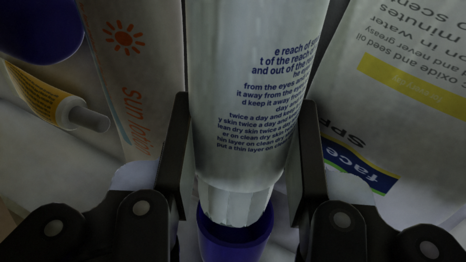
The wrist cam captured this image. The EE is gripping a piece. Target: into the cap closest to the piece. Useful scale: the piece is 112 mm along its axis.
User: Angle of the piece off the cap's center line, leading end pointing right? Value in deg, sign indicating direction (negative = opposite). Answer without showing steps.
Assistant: 1
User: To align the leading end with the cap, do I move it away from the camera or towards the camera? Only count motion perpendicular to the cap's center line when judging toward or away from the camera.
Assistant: Towards
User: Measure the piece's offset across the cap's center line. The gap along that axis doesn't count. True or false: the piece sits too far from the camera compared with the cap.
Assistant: True
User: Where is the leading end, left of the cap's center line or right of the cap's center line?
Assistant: Left
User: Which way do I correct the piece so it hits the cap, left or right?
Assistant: right
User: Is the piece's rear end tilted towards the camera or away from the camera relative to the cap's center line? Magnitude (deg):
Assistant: 6° towards
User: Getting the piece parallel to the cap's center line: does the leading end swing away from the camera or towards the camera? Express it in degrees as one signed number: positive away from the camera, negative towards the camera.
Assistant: -6
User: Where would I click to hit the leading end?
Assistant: (234, 195)
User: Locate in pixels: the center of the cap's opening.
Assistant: (235, 210)
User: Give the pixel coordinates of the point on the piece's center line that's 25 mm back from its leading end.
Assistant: (238, 159)
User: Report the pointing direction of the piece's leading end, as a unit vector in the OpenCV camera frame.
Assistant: [-0.07, 0.71, 0.70]
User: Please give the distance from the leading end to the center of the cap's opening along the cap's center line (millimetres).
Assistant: 8.1
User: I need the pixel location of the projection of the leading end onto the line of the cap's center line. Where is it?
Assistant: (237, 199)
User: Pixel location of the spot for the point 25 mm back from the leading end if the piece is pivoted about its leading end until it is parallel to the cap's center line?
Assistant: (239, 155)
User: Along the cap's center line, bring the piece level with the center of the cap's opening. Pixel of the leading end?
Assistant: (232, 207)
